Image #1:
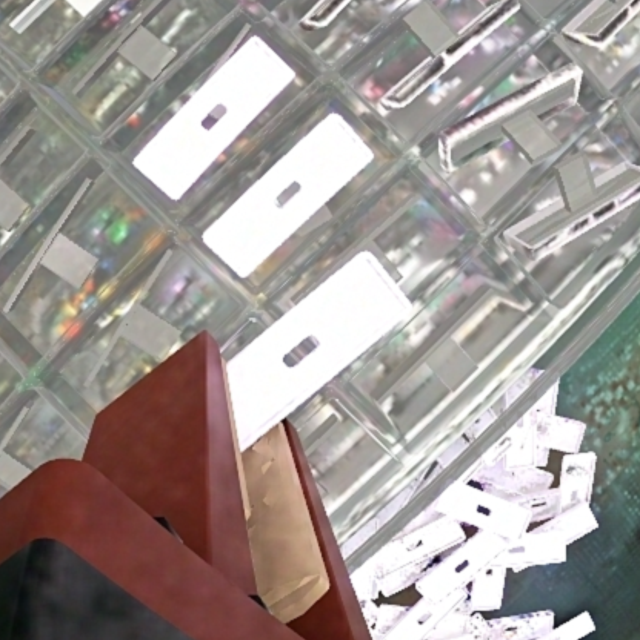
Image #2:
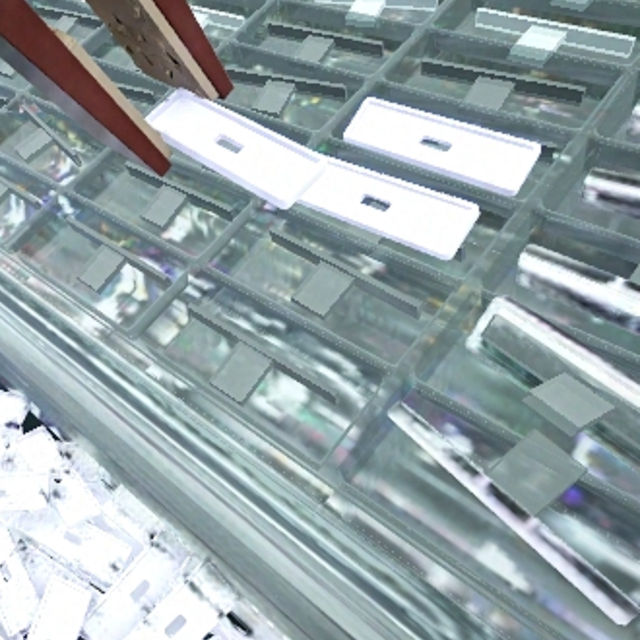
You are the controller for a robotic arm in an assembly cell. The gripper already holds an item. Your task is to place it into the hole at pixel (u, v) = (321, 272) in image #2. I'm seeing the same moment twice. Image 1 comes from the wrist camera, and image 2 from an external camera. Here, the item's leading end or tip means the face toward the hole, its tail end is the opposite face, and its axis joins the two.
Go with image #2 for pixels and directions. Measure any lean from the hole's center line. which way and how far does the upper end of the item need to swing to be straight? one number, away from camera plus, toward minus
+5°

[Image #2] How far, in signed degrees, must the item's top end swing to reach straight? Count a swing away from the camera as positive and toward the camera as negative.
+5°

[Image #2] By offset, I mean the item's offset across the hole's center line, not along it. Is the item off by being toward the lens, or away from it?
Away from the lens, 13.1 mm.

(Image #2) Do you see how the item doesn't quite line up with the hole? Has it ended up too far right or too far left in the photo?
It's ended up too far left.

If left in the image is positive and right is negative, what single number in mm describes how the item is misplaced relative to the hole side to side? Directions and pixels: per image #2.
+15.0 mm

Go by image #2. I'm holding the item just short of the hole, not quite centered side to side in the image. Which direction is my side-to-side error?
Leftward.

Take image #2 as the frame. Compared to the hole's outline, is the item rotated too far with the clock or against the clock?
with

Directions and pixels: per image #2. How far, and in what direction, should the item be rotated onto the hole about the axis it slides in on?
5 degrees counterclockwise
